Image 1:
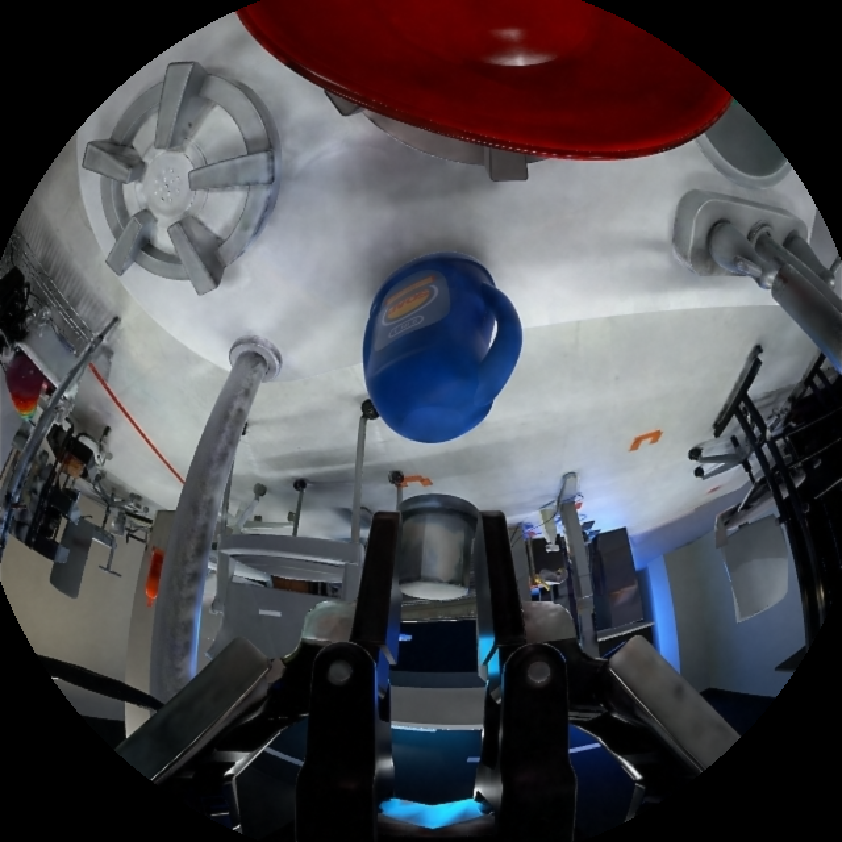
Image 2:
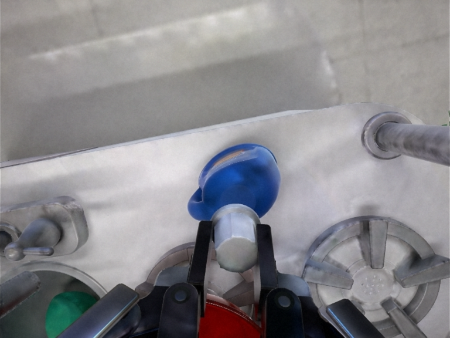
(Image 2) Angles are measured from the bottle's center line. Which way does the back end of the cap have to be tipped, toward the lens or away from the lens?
Toward the lens
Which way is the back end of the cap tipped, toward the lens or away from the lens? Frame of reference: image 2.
Away from the lens
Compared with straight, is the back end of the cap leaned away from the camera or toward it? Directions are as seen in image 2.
Away from the camera
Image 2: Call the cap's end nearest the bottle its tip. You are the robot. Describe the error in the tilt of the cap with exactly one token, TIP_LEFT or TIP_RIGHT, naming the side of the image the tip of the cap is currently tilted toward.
TIP_LEFT
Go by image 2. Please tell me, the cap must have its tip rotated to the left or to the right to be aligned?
To the right.
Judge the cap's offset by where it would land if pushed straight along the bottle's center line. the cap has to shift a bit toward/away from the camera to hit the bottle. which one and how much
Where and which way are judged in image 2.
toward, 2 mm
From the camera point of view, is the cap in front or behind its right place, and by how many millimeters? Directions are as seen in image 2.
Behind, 2 mm
